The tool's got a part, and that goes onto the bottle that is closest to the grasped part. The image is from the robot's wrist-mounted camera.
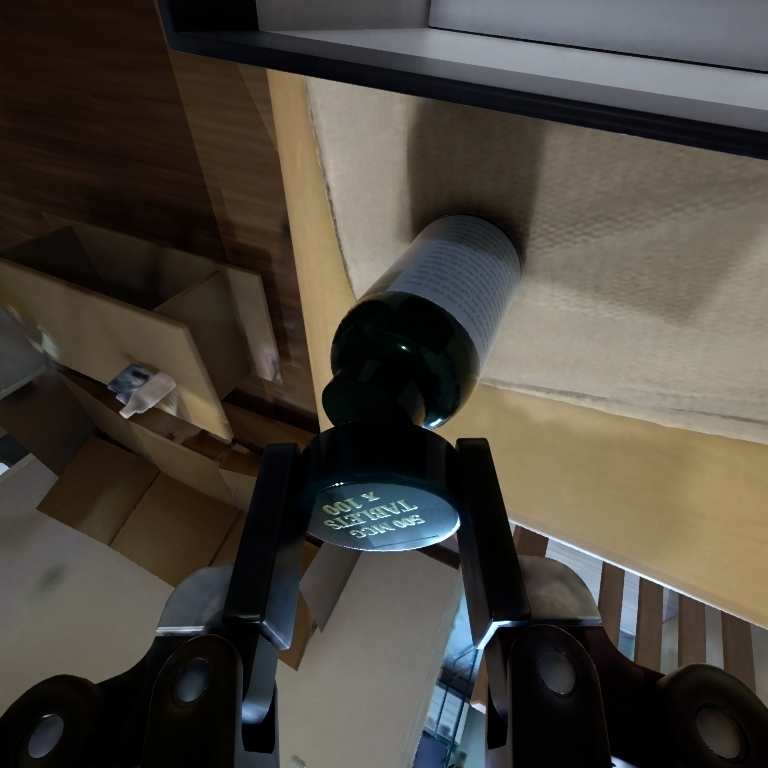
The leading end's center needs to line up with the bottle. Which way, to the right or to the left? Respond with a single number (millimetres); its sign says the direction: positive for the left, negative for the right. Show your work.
Leading end at (380, 467), bottle at (366, 419)
Gap along the axis ≈ 14.1 mm
Pushed straight on, it lands at (402, 427)
Its miss has a component of 34.3 px to the right
Scale that way ≈ 3.53 px/mm
Offset = 34.3 / 3.53 = 9.7 mm
Final answer: 9.7
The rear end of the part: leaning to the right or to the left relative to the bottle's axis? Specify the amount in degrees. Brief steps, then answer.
Leading end at (380, 467)
10 mm back along its center line: (379, 504)
If it were straight, that would be at (362, 500)
The difference has a component of 16.5 px to the right
At about 4.28 px/mm, that's 16.5 / 4.28 = 3.9 mm
Its rear end leans asin(3.9 / 10) = 23° that way, so its leading end points to the left
Final answer: right, 23°
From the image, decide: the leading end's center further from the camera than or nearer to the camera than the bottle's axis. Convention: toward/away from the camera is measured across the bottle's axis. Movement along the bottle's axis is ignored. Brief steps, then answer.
Leading end at (380, 467), bottle at (366, 419)
Gap along the axis ≈ 14.1 mm
Pushed straight on, it lands at (402, 427)
Its miss has a component of 11.6 px nearer to the camera
Scale that way ≈ 2.03 px/mm
Offset = 11.6 / 2.03 = 5.7 mm
Final answer: nearer
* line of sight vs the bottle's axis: 56°
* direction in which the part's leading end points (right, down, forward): [0.02, -0.72, 0.69]
